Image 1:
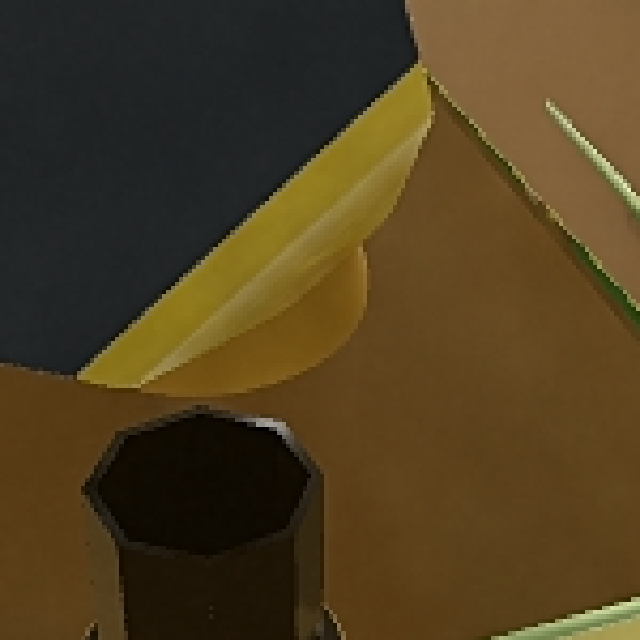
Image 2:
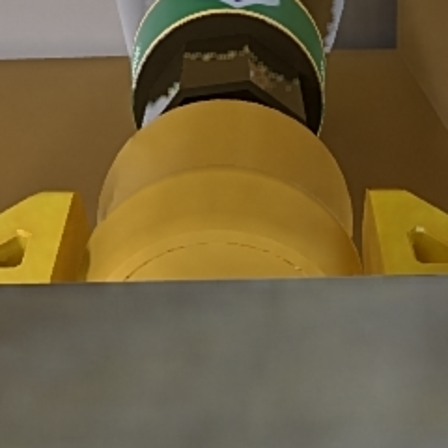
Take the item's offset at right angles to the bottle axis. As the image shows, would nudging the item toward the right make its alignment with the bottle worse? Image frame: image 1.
Yes

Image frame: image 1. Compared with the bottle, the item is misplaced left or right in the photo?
Right

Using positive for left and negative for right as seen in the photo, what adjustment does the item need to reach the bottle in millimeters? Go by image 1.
+2 mm

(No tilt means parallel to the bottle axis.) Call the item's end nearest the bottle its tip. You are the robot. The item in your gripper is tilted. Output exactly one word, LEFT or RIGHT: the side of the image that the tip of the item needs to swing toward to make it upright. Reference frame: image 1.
LEFT
